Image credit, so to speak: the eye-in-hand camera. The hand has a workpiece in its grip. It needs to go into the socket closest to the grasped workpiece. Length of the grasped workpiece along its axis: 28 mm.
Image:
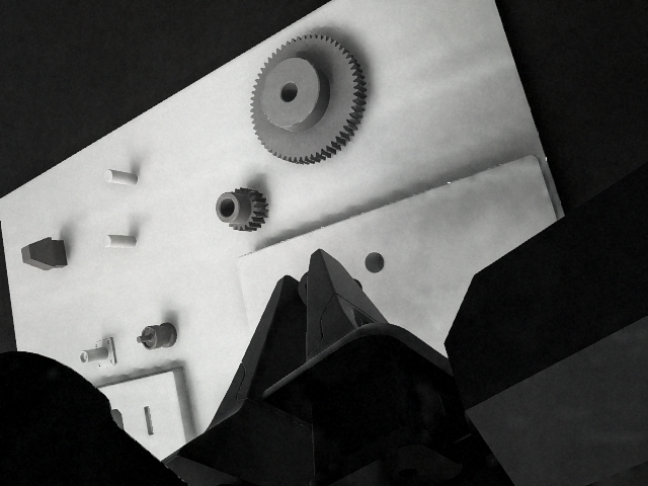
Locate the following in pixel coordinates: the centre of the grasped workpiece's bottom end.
x=352, y=289
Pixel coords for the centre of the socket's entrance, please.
x=374, y=262
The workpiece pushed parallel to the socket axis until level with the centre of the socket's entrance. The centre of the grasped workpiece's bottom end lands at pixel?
x=386, y=285
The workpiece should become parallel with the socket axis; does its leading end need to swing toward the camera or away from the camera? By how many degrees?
Hard to tell from this view: somewhere between 5° toward and 27° away. A closer look or another angle would help.
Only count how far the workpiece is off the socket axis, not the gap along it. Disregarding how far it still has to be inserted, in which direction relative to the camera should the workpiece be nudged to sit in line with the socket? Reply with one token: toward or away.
away
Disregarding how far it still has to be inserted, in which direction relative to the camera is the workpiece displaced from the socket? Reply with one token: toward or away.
toward
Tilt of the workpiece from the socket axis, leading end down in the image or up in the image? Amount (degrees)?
Hard to tell from this view: somewhere between 5° up and 27° down. A closer look or another angle would help.
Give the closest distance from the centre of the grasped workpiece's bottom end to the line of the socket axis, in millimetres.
11.5 mm
